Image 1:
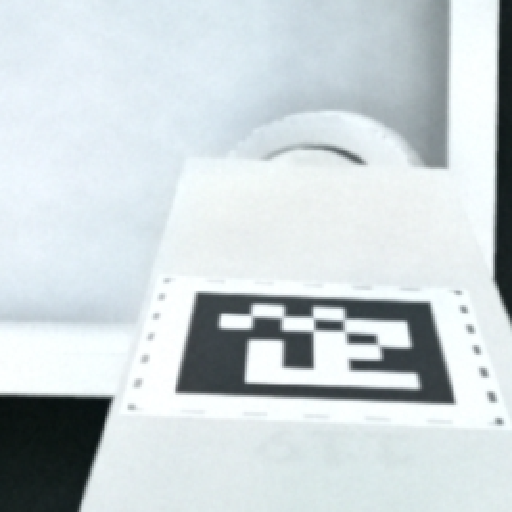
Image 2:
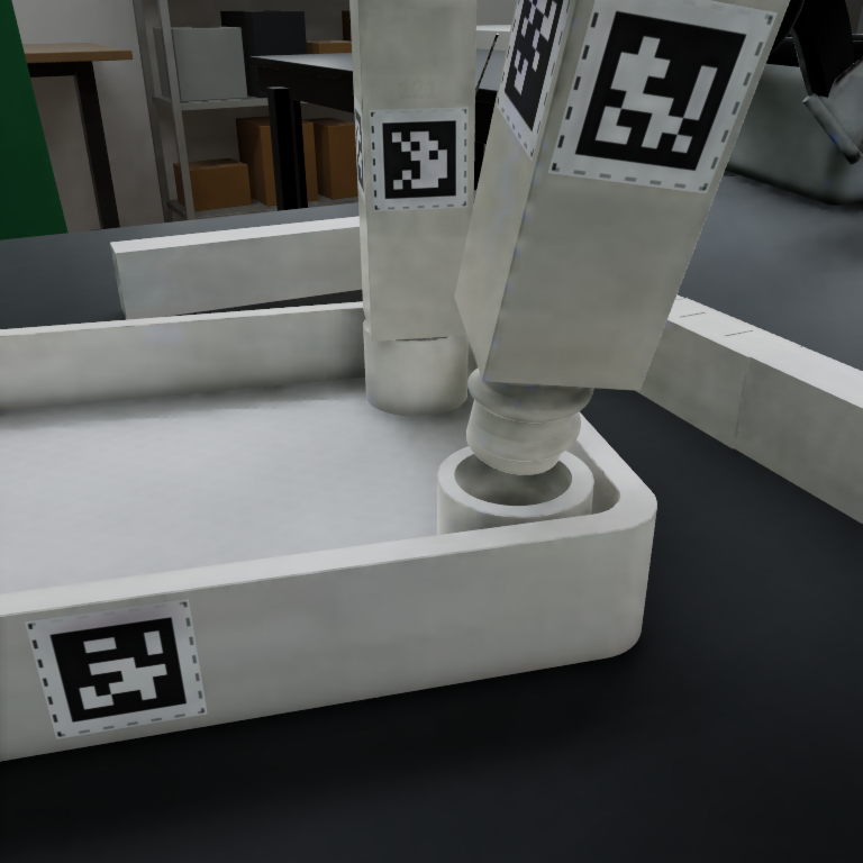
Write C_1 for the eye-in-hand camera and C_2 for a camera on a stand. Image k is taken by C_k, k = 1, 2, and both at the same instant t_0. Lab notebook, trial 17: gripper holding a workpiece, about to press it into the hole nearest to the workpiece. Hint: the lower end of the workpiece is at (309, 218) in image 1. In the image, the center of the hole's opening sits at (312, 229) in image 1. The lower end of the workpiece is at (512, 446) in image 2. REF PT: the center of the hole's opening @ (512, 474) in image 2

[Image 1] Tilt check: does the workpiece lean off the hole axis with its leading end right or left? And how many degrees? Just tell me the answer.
8° left
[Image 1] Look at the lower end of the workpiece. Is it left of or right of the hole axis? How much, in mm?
0.3 mm right
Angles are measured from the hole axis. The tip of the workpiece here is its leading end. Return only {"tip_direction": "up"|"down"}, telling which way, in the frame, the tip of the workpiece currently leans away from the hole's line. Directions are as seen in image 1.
{"tip_direction": "up"}
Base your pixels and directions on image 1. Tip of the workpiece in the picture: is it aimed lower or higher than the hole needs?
higher
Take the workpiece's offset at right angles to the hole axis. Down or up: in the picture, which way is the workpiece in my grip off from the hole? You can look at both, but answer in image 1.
up
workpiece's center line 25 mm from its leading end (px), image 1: (311, 283)
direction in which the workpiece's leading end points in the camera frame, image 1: [-0.01, -0.37, 0.93]
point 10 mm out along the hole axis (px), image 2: (514, 432)
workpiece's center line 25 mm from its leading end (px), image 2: (541, 345)
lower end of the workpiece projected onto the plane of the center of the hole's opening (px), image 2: (511, 470)
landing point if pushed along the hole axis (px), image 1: (314, 215)
